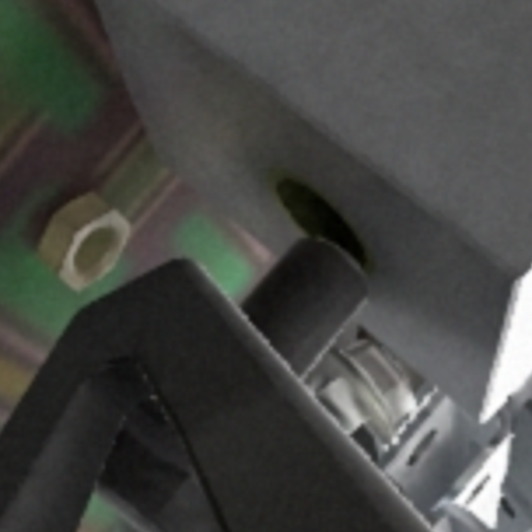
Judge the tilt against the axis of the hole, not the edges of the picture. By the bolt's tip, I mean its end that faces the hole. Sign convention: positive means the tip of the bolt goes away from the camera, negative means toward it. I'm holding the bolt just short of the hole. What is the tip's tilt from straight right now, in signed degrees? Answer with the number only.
4
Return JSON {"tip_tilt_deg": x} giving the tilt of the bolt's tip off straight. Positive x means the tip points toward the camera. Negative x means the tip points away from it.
{"tip_tilt_deg": -4}
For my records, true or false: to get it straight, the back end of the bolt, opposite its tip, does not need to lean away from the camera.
False
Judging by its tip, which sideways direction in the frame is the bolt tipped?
Left
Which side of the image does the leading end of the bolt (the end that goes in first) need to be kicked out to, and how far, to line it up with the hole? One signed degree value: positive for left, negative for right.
-4°
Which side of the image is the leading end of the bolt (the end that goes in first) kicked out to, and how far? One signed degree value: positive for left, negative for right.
4°
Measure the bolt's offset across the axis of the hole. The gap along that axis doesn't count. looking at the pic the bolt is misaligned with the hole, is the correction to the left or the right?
to the left
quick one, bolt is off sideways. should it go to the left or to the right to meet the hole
to the left
